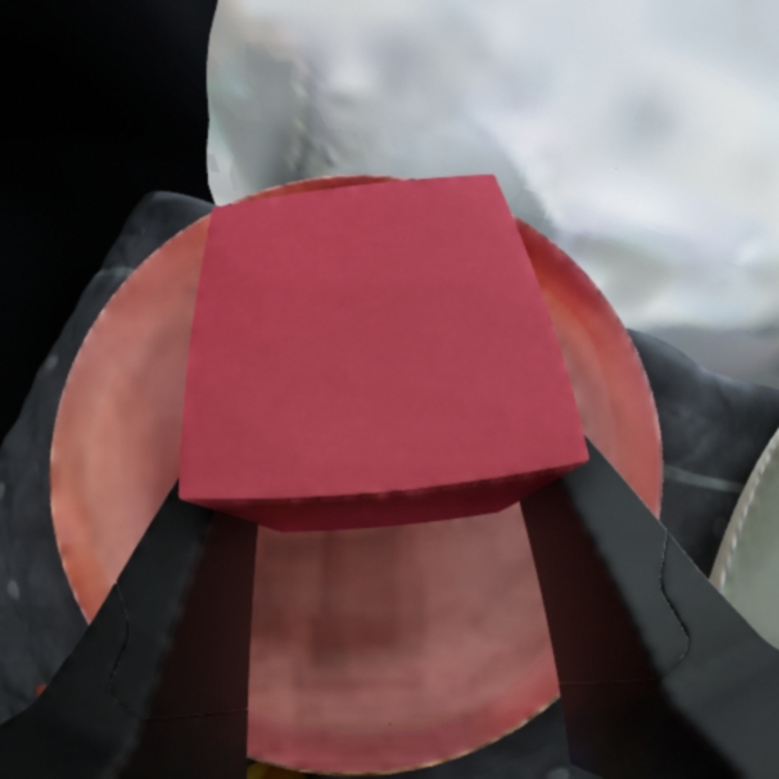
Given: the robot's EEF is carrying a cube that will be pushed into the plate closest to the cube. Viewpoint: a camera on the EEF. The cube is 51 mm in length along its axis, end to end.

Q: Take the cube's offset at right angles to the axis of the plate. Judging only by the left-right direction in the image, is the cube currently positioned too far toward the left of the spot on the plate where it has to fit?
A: No

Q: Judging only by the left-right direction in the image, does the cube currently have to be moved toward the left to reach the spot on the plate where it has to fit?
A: Yes

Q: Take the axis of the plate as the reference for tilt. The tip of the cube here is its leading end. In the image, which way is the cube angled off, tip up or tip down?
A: Tip down

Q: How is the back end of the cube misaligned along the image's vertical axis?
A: Tilted up

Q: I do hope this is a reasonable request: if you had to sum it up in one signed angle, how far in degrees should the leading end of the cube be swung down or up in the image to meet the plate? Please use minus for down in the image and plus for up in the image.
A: +4°

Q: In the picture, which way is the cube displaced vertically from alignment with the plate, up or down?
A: Up

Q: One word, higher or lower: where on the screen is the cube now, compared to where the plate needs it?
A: higher

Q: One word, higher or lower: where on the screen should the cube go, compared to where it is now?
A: lower
